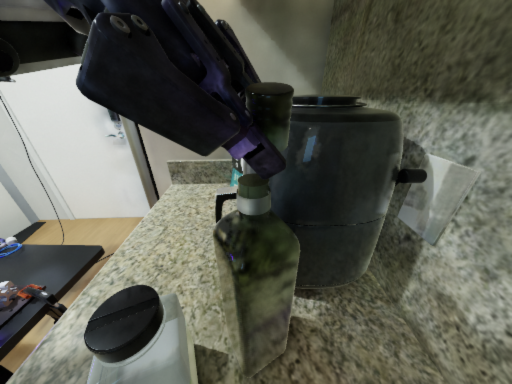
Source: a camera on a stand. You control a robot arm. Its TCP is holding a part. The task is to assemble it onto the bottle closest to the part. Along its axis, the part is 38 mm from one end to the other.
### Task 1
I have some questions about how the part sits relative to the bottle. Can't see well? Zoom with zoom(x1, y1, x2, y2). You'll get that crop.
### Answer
zoom(160, 50, 310, 200)
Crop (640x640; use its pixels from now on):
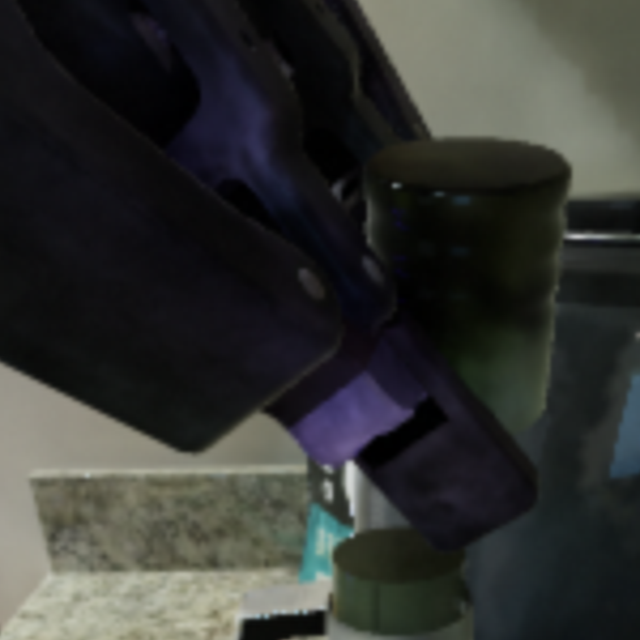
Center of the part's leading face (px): [459, 398]
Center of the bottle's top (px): [398, 552]
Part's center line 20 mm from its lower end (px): [462, 284]
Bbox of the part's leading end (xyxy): [374, 360, 545, 442]
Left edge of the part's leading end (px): [373, 398]
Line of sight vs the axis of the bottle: 65 degrees
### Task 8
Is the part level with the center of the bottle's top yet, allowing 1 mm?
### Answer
No
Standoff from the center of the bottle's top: 31.5 mm
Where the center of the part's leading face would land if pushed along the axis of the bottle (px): [455, 558]
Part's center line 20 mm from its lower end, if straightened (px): [461, 277]
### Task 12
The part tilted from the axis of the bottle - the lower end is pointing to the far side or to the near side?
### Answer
Far side
